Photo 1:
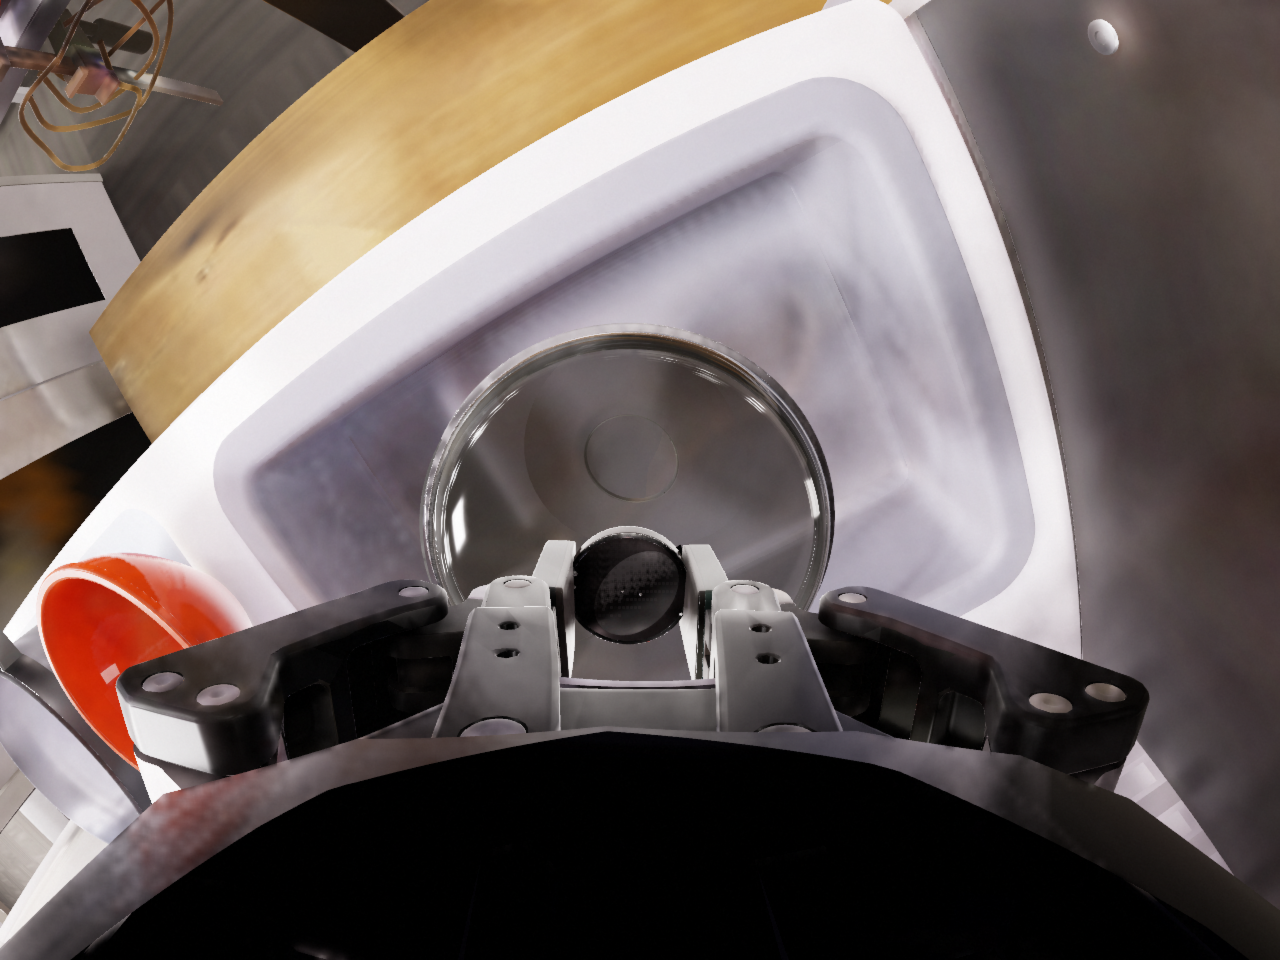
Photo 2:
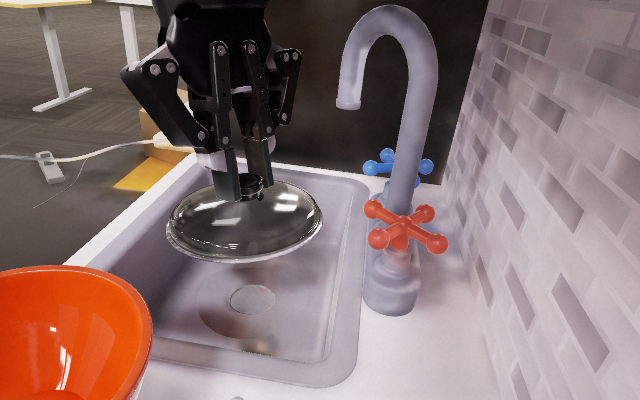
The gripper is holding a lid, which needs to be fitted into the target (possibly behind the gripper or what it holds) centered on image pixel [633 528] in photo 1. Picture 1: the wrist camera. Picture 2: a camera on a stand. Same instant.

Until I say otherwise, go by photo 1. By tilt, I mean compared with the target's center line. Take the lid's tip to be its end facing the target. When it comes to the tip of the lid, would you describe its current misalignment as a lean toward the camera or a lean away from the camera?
Away
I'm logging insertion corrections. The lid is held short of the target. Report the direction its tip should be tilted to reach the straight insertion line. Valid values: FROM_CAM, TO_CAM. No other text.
TO_CAM
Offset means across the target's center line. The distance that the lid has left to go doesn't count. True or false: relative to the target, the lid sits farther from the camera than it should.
False
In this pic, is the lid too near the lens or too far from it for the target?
Too near
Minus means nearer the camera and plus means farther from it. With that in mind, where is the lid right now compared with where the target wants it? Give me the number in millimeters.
-2.9 mm
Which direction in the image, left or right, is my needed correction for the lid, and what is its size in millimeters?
Right, 1.1 mm
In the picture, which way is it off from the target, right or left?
left
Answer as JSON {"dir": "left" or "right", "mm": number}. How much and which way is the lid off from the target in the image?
{"dir": "left", "mm": 1.1}
